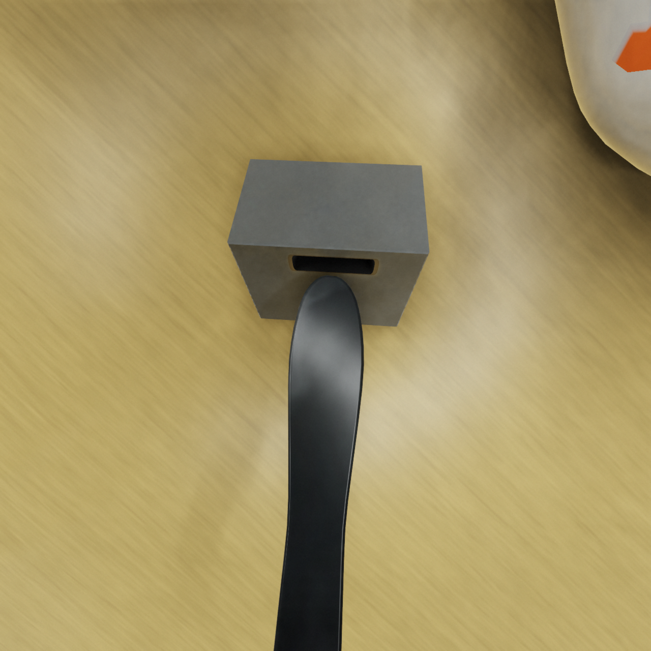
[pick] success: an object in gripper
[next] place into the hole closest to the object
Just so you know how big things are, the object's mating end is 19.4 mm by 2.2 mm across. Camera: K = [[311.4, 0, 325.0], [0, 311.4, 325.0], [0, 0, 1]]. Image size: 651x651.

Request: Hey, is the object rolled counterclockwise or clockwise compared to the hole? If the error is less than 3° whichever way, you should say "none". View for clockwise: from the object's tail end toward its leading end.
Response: Clockwise
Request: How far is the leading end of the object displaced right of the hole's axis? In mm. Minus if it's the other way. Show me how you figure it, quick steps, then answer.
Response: Leading end at (331, 276), hole at (333, 265)
Gap along the axis ≈ 4.5 mm
Pushed straight in, it lands at (332, 264)
Its miss has a component of 1.0 px left
Scale that way ≈ 3.37 px/mm
Offset = 1.0 / 3.37 = 0.3 mm
Answer: -0.3
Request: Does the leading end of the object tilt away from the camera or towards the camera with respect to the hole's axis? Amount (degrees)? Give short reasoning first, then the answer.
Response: If it were straight, the object would be seen about 55° from end-on
It's seen about 64° from end-on
Its tail end leans 64 - 55 = 9° away from the camera, so its leading end points towards the camera
Answer: 9° towards
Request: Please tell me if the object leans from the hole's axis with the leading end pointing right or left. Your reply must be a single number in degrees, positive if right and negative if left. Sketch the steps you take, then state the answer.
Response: Leading end at (331, 276)
50 mm back along its center line: (319, 463)
If it were straight, that would be at (315, 464)
The difference has a component of 4.0 px right
At about 4.33 px/mm, that's 4.0 / 4.33 = 0.9 mm
Its tail end leans asin(0.9 / 50) = 1° that way, so its leading end points left
Answer: -1
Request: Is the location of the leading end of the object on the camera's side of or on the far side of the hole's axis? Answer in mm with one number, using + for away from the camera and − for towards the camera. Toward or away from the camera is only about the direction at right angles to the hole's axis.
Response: -0.5
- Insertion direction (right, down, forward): [0.08, -0.89, 0.44]
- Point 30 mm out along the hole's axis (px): (325, 360)
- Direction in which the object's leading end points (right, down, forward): [0.06, -0.95, 0.29]
